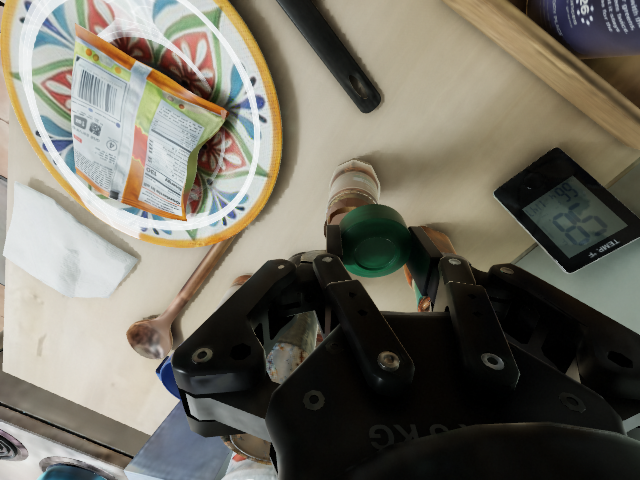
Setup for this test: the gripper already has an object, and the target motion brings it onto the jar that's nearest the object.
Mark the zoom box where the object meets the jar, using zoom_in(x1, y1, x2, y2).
zoom_in(320, 140, 490, 310)
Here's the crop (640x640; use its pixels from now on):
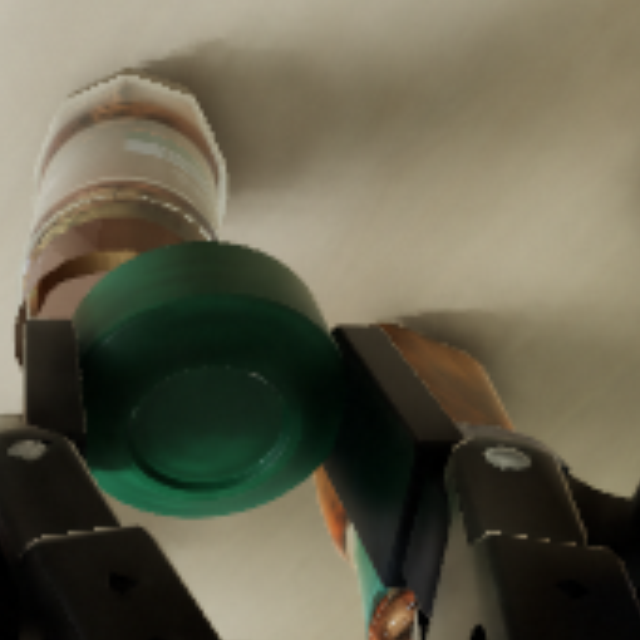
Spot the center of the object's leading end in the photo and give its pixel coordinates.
[192, 352]
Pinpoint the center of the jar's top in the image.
[112, 346]
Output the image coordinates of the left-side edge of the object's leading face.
[62, 357]
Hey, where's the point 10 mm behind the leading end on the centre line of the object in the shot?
[200, 391]
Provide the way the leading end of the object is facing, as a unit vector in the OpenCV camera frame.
[0.02, -0.60, 0.80]
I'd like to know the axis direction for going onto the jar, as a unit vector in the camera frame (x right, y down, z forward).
[0.13, -0.48, 0.87]
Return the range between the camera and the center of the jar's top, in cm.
19.5 cm
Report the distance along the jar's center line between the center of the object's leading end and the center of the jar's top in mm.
17.9 mm
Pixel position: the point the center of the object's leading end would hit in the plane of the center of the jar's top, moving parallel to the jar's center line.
[189, 304]
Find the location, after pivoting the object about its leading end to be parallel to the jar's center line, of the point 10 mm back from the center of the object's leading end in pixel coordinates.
[193, 383]
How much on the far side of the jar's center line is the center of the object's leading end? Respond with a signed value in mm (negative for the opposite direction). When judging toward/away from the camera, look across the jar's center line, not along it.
-8.3
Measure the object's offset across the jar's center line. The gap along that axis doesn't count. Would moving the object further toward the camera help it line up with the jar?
No
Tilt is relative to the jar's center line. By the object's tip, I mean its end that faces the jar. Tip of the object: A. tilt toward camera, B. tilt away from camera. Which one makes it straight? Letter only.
B
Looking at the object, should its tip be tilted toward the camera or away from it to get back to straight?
away
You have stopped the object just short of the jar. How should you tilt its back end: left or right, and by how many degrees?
Left, 6°
